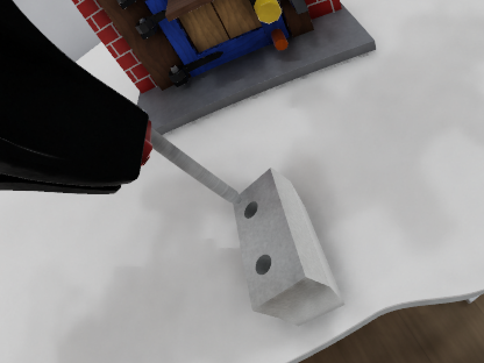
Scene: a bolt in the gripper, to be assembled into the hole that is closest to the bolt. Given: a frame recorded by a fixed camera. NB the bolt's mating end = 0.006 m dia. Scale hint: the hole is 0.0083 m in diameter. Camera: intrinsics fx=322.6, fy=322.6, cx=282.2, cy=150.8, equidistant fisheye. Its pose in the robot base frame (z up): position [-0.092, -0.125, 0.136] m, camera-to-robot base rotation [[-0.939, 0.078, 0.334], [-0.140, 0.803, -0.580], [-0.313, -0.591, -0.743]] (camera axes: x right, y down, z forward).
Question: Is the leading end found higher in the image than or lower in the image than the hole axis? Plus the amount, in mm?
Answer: higher, 1 mm
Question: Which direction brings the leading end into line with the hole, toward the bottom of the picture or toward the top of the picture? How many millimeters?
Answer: down, 1 mm
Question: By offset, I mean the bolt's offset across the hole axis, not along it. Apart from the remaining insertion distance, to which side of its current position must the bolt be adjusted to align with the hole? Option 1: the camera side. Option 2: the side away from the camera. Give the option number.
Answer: 1
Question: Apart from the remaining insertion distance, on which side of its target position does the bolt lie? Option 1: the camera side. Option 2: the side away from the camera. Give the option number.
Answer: 2
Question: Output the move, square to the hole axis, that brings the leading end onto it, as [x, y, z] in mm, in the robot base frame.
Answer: [-1.2, 1.6, 0.5]
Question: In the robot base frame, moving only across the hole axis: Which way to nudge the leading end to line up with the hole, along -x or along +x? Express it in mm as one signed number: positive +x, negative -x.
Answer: -1
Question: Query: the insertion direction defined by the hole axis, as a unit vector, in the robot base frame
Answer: [-0.38, 0.00, -0.93]
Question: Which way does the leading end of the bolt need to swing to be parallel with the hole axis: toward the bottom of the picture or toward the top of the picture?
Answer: up
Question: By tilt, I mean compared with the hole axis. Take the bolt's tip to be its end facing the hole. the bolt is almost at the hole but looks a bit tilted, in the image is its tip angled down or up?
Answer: its tip is angled down.
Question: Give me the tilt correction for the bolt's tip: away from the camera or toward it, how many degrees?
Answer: Away from the camera, 4°
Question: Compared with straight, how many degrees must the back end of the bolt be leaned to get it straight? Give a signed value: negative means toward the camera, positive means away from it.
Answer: -4°
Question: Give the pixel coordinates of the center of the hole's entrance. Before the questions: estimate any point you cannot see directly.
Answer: [250, 209]
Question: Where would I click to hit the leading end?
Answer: [239, 201]
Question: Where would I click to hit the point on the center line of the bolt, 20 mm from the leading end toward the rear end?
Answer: [204, 176]
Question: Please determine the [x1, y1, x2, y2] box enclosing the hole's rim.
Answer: [244, 201, 257, 218]
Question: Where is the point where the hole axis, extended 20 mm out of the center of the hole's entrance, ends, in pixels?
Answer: [216, 189]
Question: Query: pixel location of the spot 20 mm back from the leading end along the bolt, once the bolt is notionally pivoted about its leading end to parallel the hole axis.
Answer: [204, 179]
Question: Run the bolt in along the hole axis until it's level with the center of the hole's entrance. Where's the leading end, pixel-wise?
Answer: [249, 207]
